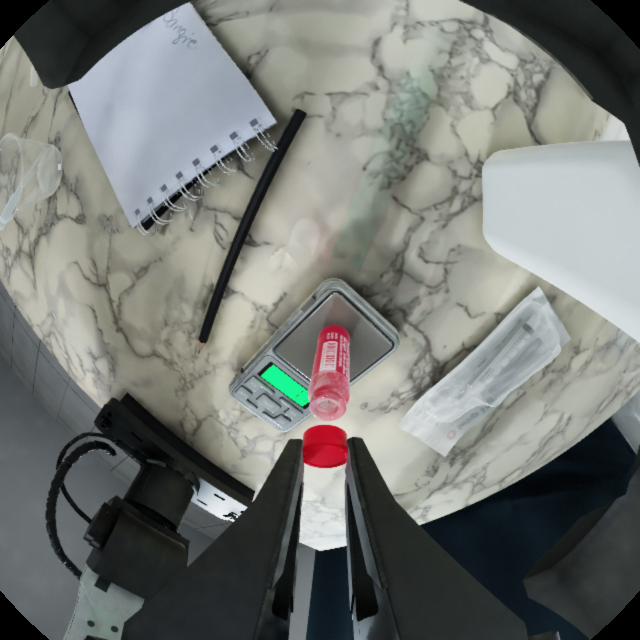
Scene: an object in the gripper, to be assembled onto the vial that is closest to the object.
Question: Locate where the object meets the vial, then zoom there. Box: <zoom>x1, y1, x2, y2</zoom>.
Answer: <zoom>270, 370, 400, 500</zoom>
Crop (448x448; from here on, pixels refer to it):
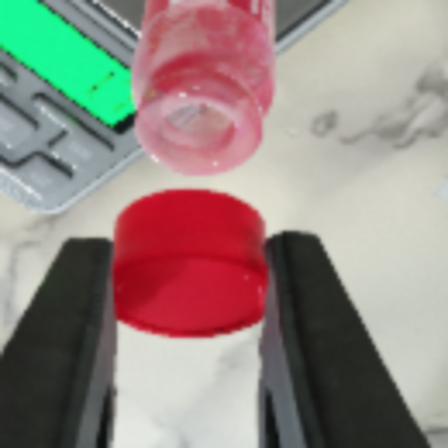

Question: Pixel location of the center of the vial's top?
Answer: (198, 135)

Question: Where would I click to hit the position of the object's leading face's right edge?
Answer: (266, 231)

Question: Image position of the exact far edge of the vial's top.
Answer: (194, 179)

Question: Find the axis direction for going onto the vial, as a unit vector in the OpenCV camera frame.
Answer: [0.09, -0.44, 0.90]

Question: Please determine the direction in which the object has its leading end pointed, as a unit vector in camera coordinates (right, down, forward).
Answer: [0.02, -0.56, 0.83]

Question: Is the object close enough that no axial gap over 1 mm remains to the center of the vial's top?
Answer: no

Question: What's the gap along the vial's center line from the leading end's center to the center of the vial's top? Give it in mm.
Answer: 18.1 mm

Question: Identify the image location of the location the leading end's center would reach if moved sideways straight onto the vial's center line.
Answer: (187, 247)

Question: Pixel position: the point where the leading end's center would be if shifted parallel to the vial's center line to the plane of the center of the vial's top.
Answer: (201, 116)

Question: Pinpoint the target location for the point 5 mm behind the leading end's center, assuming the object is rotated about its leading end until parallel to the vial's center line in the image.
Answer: (186, 264)

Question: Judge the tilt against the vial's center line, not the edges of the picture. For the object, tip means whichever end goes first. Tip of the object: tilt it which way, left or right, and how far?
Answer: 4° to the right

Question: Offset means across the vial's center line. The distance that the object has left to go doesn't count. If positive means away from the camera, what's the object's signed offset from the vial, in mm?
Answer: -3.2 mm

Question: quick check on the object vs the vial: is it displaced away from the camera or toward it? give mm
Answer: toward the camera, 3.2 mm

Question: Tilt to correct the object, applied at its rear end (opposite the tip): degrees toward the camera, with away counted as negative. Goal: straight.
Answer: 8°

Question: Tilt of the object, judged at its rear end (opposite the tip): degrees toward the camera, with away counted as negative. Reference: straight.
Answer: -8°

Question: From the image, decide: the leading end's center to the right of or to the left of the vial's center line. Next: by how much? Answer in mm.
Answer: right, 0.1 mm
